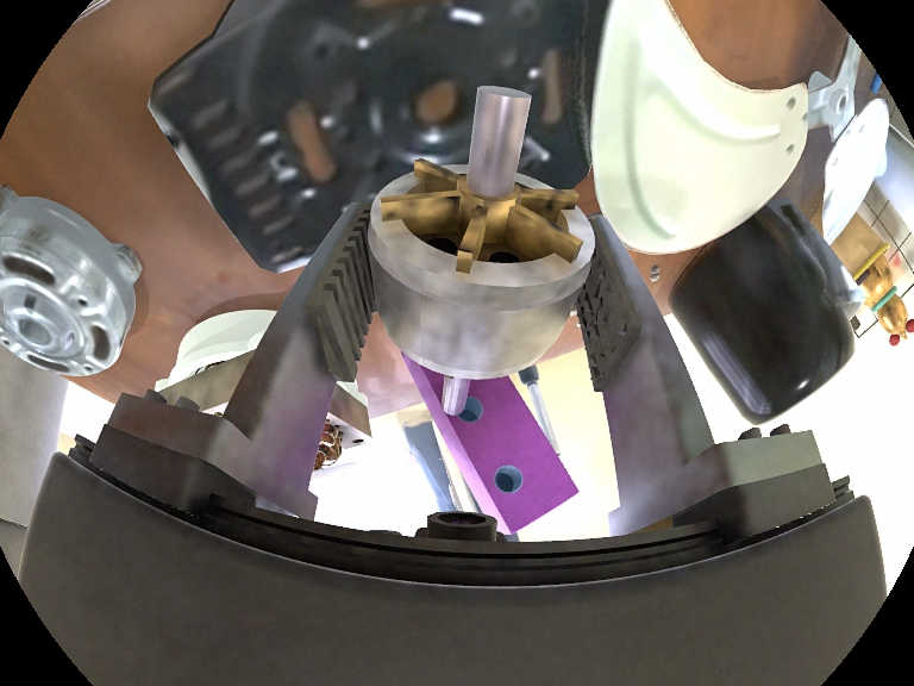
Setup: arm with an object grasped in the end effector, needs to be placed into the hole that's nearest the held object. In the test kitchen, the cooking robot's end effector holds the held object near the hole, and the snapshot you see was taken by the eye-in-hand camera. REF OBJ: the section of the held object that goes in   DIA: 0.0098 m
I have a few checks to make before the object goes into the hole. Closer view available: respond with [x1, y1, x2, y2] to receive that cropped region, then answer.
[390, 340, 510, 460]
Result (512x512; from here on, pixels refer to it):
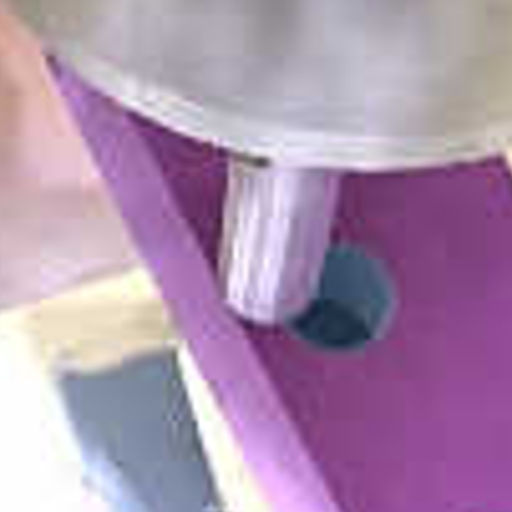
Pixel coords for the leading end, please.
[267, 278]
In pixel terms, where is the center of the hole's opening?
[336, 297]
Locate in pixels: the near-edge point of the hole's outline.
[325, 349]
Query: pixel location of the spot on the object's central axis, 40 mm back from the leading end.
[307, 45]
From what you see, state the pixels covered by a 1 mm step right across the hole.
9.3
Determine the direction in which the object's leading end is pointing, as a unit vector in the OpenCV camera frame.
[-0.09, 0.60, 0.79]
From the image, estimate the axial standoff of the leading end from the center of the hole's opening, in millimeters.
9 mm
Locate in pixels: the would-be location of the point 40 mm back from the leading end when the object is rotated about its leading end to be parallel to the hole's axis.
[295, 88]
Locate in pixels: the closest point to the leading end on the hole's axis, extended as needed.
[344, 266]
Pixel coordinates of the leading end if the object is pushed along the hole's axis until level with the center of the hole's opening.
[263, 309]
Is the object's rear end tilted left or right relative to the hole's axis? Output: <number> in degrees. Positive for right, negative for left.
0
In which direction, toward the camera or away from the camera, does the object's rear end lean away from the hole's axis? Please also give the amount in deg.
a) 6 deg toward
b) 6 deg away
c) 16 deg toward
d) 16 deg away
b
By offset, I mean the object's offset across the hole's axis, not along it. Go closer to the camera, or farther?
Farther.
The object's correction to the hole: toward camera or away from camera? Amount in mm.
Away from camera, 3 mm.
